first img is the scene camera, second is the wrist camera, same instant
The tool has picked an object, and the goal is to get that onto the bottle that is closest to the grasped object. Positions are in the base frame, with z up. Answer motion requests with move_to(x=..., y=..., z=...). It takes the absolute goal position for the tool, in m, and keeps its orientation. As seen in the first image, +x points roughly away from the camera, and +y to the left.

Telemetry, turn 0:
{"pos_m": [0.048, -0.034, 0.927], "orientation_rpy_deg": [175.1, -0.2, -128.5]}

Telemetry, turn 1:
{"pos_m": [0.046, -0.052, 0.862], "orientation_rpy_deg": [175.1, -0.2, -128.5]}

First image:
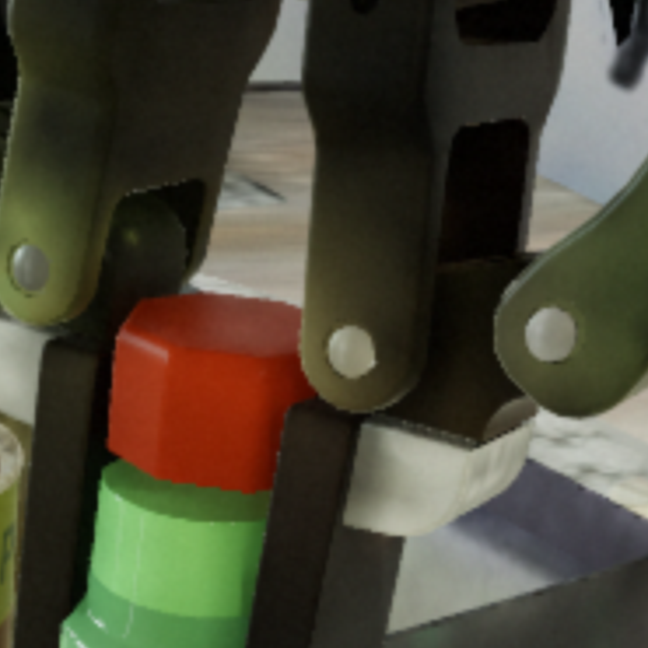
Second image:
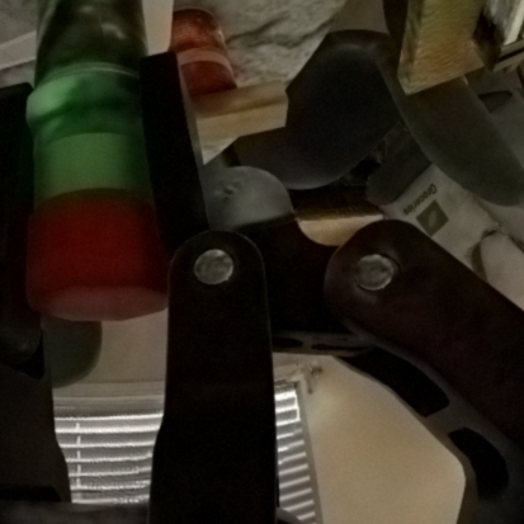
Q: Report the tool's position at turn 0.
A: [0.048, -0.034, 0.927]
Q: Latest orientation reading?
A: [175.1, -0.2, -128.5]
